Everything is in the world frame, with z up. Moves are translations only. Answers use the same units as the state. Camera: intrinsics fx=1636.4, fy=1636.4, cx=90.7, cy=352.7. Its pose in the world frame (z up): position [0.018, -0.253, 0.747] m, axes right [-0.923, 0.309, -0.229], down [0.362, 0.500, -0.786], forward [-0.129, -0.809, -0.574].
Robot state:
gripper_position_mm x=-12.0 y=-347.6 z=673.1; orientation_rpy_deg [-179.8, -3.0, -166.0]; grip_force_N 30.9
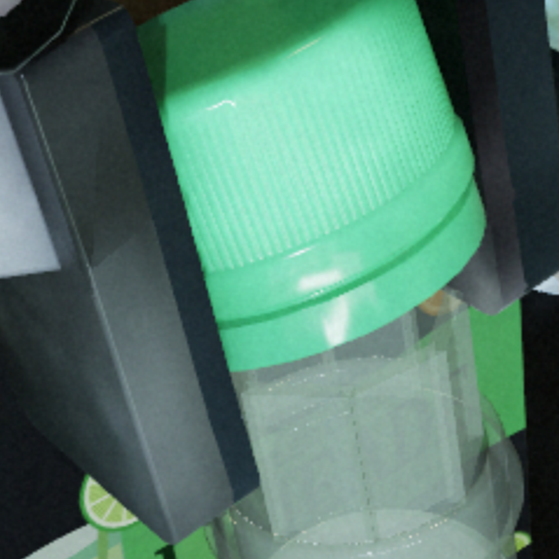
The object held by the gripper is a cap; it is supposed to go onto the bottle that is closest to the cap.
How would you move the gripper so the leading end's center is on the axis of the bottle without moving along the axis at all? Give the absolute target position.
x=-14.4 y=-352.7 z=673.1

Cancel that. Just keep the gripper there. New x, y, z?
x=-12.0 y=-347.6 z=673.1
